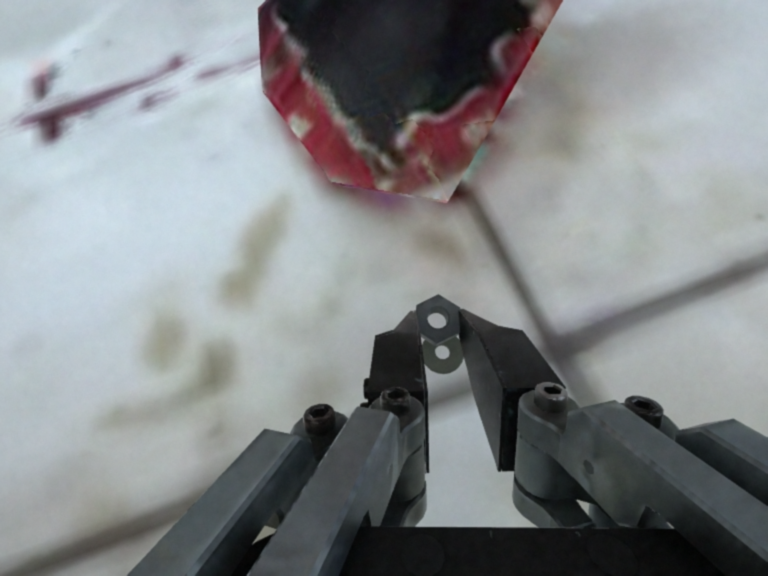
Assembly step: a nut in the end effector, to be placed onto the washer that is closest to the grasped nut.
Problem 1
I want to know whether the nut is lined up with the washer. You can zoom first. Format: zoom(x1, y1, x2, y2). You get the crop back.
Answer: zoom(350, 280, 490, 420)
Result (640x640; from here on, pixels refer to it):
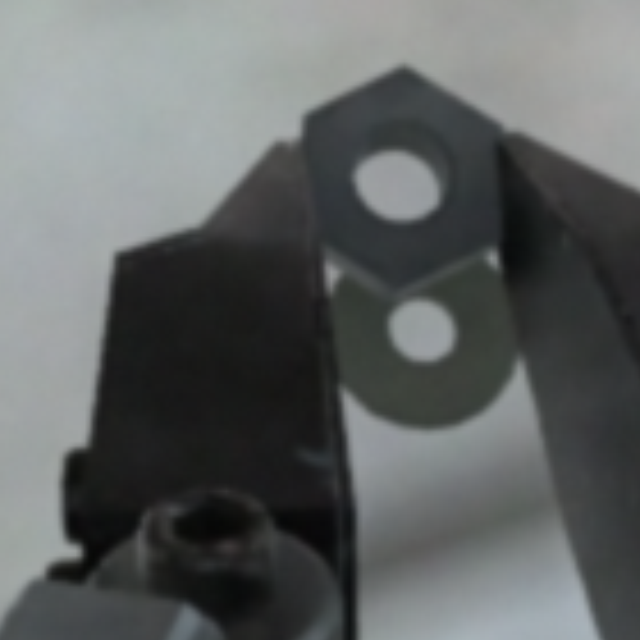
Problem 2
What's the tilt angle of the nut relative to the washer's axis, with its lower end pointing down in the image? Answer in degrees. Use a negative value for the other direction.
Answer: -4
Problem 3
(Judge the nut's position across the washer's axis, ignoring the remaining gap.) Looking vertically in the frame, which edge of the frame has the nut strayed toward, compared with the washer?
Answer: The top edge
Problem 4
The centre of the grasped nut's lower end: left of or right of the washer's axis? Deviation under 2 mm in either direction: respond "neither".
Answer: Left
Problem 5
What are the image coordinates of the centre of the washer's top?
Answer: [423, 327]
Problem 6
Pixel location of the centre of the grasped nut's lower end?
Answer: [393, 195]
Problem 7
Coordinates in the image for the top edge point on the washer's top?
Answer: [417, 231]
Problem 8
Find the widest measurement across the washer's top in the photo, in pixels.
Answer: 200
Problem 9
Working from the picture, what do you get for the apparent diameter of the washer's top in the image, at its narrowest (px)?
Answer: 191
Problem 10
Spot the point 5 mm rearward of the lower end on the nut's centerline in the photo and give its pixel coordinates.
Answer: [398, 181]
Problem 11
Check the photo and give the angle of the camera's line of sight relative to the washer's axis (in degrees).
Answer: 13
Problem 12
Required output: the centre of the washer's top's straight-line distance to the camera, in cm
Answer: 13.9 cm
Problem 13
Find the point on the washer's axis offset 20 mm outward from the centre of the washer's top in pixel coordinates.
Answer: [450, 269]
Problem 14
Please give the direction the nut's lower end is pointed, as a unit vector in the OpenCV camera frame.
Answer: [0.06, 0.30, 0.95]
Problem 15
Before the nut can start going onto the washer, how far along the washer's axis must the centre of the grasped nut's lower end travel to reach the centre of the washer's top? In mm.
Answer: Can't tell exactly when looking along the axis: roughly 0 to 15 mm. A look from the side would settle it.
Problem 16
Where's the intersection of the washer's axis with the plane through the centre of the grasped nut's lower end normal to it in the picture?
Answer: [433, 306]
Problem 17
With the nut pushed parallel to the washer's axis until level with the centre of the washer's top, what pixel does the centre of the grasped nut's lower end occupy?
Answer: [386, 222]
